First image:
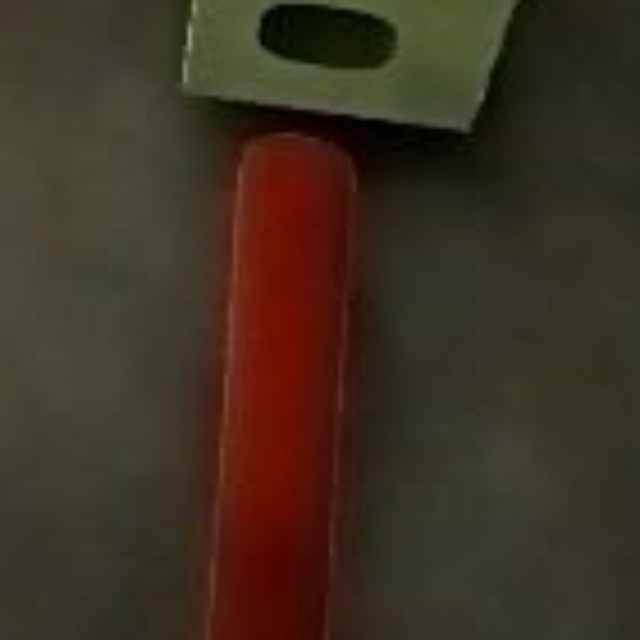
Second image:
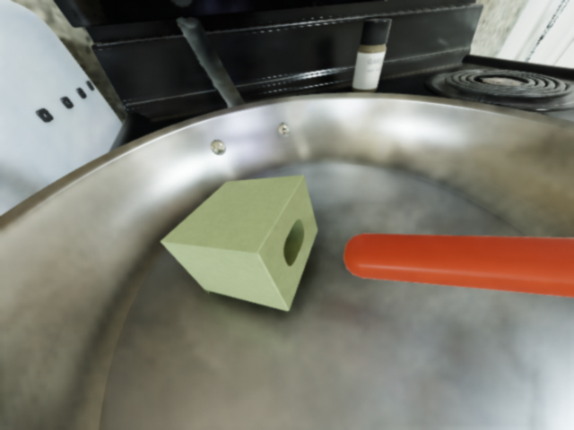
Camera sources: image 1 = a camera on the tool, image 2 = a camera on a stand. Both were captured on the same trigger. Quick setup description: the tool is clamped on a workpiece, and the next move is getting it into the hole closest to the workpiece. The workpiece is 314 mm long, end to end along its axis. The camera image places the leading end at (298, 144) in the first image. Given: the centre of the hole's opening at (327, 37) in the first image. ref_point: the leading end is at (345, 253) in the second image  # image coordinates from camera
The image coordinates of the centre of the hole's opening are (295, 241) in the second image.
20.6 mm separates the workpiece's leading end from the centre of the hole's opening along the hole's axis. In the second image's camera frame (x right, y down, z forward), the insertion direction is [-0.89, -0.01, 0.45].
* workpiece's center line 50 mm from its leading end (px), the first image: (278, 441)
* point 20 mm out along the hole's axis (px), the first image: (320, 140)
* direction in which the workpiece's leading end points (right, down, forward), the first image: [0.09, -0.78, 0.62]
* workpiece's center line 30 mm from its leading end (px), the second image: (454, 259)
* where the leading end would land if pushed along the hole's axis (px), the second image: (293, 248)
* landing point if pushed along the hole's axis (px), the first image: (306, 37)

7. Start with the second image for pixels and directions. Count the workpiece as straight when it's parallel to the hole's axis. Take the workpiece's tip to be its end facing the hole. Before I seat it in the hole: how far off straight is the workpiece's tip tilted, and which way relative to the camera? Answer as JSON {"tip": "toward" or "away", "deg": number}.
{"tip": "away", "deg": 2}

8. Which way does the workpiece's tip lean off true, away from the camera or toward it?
Away

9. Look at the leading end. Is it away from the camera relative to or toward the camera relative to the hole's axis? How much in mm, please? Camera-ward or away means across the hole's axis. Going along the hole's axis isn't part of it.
toward, 1 mm

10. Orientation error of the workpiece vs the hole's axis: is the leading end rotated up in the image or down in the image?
down

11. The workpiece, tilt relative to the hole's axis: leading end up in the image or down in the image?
down

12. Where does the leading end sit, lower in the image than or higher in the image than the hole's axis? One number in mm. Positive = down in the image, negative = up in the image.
3

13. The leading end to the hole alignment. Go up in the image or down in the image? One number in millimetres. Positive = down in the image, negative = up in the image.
-3
